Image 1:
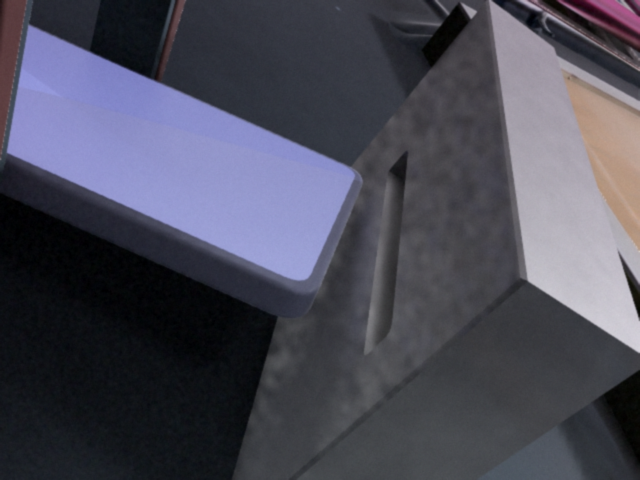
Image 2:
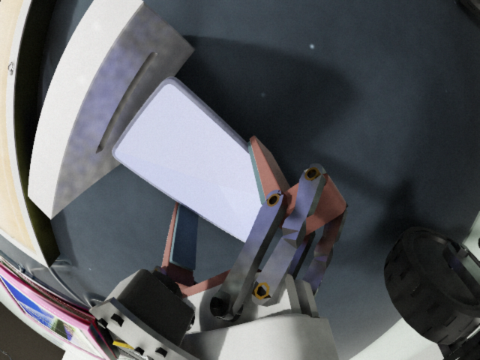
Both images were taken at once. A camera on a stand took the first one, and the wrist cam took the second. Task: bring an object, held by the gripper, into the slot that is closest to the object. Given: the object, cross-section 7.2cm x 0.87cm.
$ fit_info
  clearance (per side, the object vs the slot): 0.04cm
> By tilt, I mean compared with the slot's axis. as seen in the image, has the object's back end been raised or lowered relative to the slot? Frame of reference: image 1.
it's been lowered.

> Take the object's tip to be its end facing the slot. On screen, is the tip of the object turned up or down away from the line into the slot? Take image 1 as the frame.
up

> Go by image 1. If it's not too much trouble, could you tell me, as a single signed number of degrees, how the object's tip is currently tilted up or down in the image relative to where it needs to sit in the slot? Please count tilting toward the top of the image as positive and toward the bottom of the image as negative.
+7.9°

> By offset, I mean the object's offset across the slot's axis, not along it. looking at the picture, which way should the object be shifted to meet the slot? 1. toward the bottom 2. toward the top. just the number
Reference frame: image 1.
2

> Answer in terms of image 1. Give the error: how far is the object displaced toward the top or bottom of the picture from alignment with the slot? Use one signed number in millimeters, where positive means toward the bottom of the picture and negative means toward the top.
+6.6 mm

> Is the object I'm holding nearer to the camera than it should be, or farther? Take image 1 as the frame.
It's farther than it should be.

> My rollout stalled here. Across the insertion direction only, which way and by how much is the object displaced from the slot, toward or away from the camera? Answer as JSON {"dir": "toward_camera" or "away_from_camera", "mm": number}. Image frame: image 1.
{"dir": "away_from_camera", "mm": 9.4}

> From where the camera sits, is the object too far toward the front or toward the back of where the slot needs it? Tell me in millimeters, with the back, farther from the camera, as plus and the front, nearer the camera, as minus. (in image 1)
+9.4 mm

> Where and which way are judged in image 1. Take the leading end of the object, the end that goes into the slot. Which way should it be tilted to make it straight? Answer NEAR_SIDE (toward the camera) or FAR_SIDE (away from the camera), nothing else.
FAR_SIDE

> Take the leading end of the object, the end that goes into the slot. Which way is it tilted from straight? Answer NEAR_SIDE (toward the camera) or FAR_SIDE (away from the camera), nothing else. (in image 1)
NEAR_SIDE

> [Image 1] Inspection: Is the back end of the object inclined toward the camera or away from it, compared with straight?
The back end is inclined 13.3° away from the camera.
